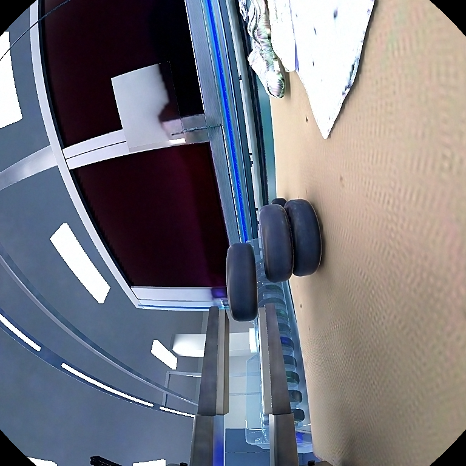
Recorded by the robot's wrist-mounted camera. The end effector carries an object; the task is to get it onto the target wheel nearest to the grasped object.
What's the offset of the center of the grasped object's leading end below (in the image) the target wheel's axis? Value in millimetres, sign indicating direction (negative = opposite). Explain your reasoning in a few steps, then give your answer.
Leading end at (256, 281), target wheel at (262, 244)
Gap along the axis ≈ 5.5 mm
Pushed straight on, it lands at (265, 280)
Its miss has a component of 35.8 px down in the image
Scale that way ≈ 1.79 px/mm
Offset = 35.8 / 1.79 = 20.0 mm
Final answer: 20.0

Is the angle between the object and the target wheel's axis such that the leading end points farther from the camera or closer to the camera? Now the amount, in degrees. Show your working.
If it were straight, the object would be seen about 91° from end-on
It's seen about 88° from end-on
Its back end leans 91 - 88 = 3° closer to the camera, so its leading end points farther from the camera
Final answer: 3° farther

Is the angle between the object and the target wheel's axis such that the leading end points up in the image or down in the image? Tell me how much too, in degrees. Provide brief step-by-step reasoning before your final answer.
Leading end at (256, 281)
10 mm back along its center line: (238, 282)
If it were straight, that would be at (238, 283)
The difference has a component of 0.7 px up in the image
At about 1.77 px/mm, that's 0.7 / 1.77 = 0.4 mm
Its back end leans asin(0.4 / 10) = 2° that way, so its leading end points down in the image
Final answer: 2° down
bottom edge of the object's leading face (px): (257, 316)
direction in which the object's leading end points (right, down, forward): [1.00, -0.07, -0.06]
